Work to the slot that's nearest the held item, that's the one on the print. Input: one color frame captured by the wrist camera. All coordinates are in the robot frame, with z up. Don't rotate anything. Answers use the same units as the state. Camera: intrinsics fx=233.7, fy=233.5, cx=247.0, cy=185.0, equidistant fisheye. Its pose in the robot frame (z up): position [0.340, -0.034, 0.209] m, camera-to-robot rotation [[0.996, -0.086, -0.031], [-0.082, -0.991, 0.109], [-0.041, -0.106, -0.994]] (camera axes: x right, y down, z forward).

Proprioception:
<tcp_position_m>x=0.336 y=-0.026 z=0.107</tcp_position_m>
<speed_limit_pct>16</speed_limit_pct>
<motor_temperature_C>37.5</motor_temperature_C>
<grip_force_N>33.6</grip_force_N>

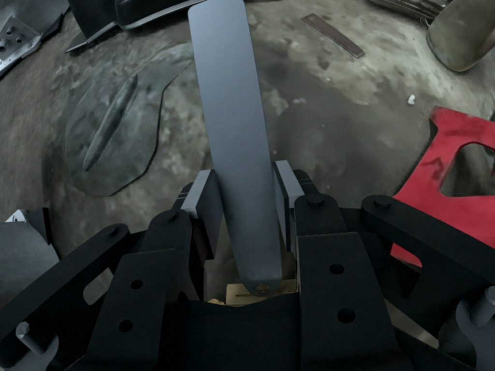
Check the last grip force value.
33.6 N
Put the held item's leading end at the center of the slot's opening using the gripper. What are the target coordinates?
x=0.327 y=-0.025 z=0.105
